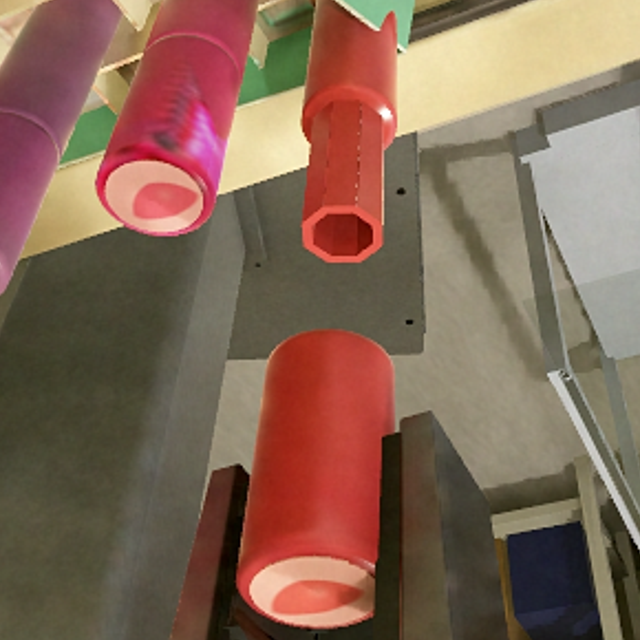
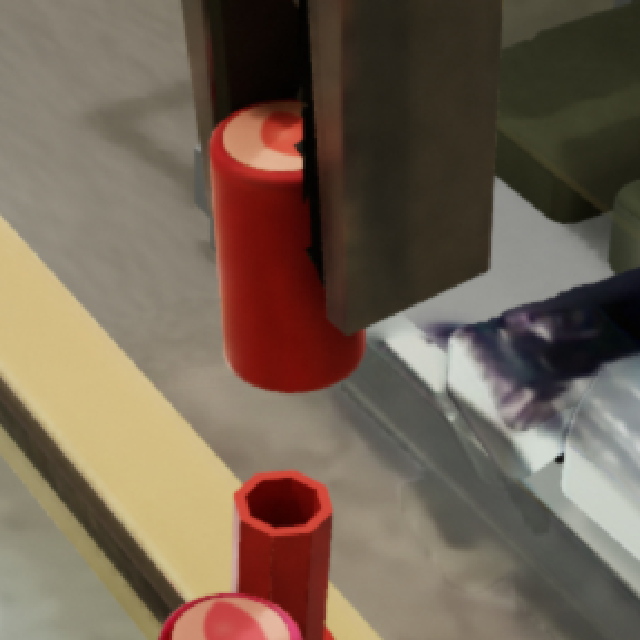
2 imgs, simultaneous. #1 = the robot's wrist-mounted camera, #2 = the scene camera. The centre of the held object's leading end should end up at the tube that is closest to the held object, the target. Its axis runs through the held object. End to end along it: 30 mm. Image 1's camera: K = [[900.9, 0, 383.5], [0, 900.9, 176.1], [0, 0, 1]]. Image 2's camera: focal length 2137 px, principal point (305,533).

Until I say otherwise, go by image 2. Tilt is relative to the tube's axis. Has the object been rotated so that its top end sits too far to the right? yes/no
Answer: no
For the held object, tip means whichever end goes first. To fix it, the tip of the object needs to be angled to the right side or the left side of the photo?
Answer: It needs to be angled to the left side.
